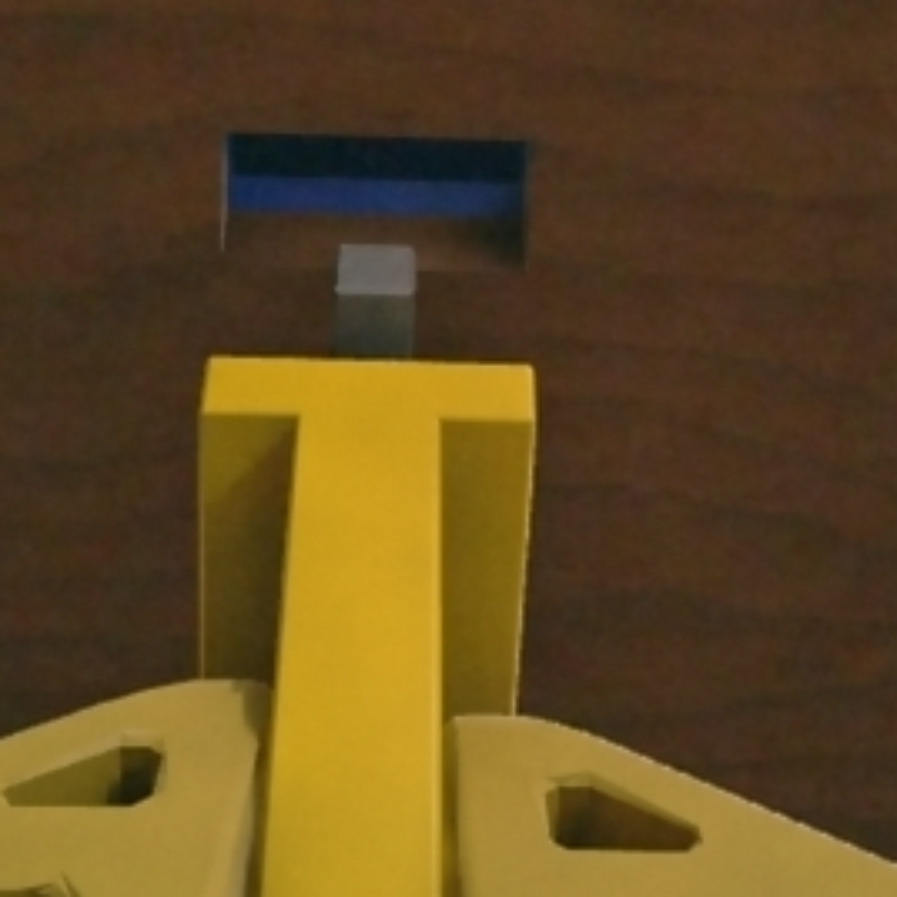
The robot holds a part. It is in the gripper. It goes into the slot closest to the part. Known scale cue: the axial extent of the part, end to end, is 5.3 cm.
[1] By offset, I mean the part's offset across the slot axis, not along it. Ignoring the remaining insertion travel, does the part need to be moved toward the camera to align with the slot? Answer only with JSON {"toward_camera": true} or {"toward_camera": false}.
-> {"toward_camera": false}
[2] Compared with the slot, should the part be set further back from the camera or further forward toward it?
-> Further back
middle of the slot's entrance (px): (376, 203)
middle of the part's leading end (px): (370, 374)
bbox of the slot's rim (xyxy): [222, 133, 534, 270]
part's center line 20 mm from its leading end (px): (359, 656)
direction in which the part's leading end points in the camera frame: [-0.03, -0.45, 0.89]
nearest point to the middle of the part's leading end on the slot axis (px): (372, 413)
